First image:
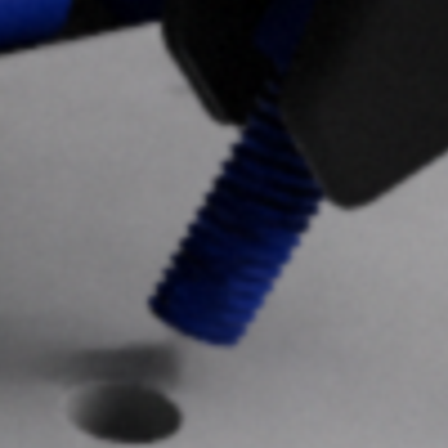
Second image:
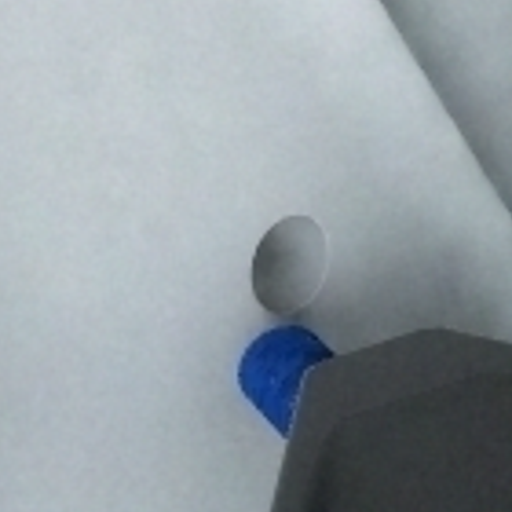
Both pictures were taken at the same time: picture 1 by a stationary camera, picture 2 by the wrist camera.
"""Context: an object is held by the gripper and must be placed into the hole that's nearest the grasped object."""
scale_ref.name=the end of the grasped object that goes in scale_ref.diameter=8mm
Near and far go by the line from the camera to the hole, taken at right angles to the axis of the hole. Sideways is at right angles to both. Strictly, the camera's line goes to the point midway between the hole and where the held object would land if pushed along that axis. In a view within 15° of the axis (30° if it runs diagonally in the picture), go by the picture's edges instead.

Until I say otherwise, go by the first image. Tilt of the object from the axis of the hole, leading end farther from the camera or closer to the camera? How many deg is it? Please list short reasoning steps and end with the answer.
If it were straight, the object would be seen about 63° from end-on
It's seen about 73° from end-on
Its tail end leans 73 - 63 = 10° farther from the camera, so its leading end points closer to the camera
Answer: Closer, 10°

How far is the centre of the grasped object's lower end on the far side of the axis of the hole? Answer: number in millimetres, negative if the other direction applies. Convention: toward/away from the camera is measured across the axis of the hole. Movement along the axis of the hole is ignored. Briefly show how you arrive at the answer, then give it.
The first image: leading end at [191, 323], hole at [121, 410]
The second image: leading end at [279, 364], hole at [291, 265]
Let g be the gap along the axis, d the offset away from the first image's camera, and s the offset to the right in the first image
s ≈ 3.5 mm
In the first image it looks 7.9 mm out along the axis: 0.85 g + 0.52 d - 0.01 s = 7.9
In the second image it looks 8.5 mm across the axis (down is positive): 0.97 d + 0.24 s = 8.5
Solving: g = 4.5 mm, d = 7.9 mm
Answer: 7.9

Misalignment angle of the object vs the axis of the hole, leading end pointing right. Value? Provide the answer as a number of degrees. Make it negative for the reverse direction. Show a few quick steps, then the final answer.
Leading end at [191, 323]
10 mm back along its center line: [257, 208]
If it were straight, that would be at [224, 206]
The difference has a component of 33.5 px right
At about 14.07 px/mm, that's 33.5 / 14.07 = 2.4 mm
Its tail end leans asin(2.4 / 10) = 14° that way, so its leading end points left
Answer: -14
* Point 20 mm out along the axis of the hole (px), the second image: [449, 322]
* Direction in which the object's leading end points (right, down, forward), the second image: [-0.46, -0.36, 0.81]
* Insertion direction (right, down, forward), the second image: [-0.68, -0.21, 0.70]
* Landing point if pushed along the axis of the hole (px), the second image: [247, 350]
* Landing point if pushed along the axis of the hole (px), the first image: [178, 370]

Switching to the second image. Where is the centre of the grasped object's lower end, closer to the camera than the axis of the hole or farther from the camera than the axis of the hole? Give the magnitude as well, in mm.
Closer, 1.2 mm

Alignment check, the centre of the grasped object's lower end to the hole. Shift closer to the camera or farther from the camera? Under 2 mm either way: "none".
none
